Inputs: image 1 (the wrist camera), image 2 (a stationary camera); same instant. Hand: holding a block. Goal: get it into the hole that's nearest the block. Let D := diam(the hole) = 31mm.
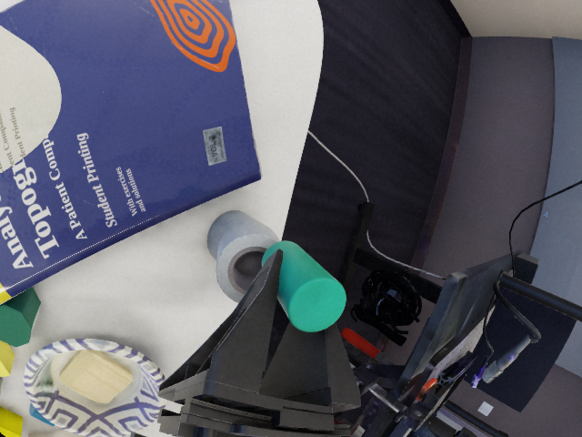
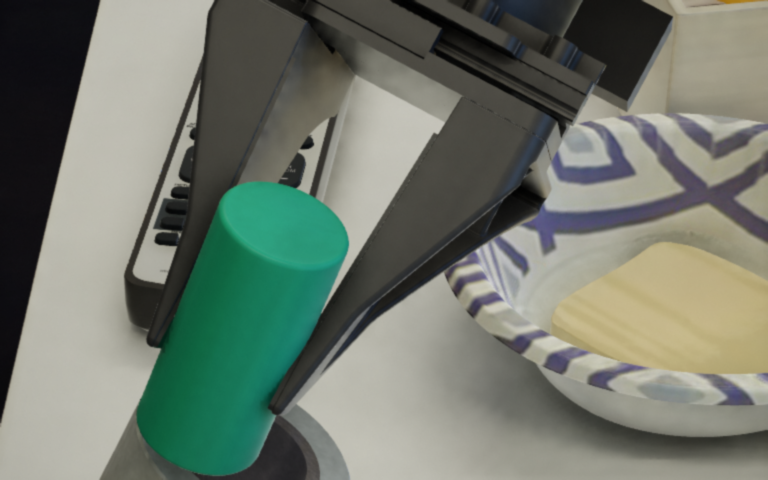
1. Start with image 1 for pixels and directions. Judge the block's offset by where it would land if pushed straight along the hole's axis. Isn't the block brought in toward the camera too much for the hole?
Yes
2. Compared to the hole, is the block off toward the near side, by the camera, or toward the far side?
Toward the near side, 4.0 mm.
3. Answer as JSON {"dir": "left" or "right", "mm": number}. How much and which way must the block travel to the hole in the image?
{"dir": "left", "mm": 20.3}
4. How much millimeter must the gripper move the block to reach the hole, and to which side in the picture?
20.3 mm to the left
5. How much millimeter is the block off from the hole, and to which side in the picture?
20.3 mm to the right
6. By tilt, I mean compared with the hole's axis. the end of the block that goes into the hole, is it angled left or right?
left
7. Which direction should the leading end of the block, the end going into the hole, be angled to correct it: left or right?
right
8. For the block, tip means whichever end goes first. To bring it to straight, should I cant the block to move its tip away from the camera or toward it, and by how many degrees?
Tip away from the camera, 2°
